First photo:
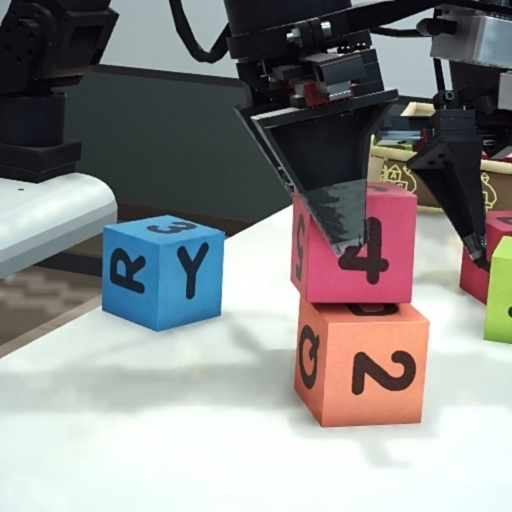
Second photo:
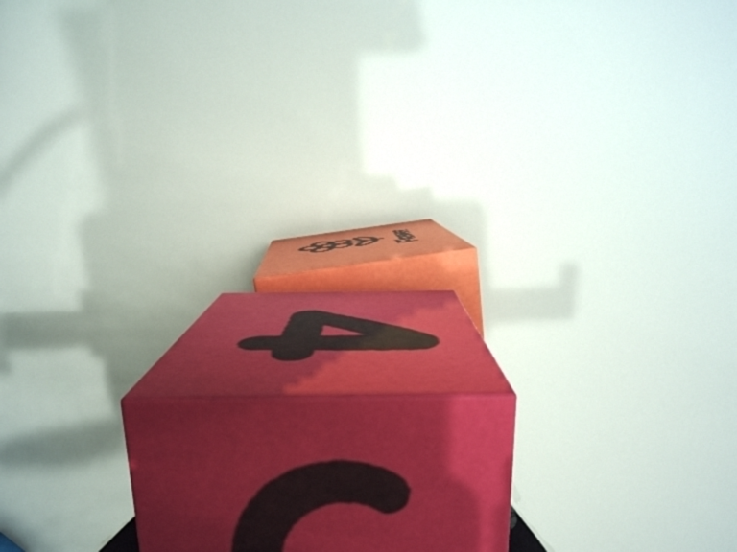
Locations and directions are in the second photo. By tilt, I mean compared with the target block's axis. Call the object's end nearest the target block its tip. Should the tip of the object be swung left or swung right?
It should be swung left.
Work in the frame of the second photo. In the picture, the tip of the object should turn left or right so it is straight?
left
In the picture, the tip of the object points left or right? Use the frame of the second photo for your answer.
right
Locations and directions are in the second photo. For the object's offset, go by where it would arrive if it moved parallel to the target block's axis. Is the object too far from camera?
Yes
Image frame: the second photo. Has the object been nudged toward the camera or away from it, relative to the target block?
Away from it
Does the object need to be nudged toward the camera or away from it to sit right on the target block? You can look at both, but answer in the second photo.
Toward it
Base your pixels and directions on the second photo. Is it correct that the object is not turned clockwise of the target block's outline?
No
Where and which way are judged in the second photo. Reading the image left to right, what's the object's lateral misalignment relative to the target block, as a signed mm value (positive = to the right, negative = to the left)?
-10.1 mm
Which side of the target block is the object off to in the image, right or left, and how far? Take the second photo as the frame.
Left, 10.1 mm
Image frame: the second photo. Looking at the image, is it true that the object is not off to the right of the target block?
Yes
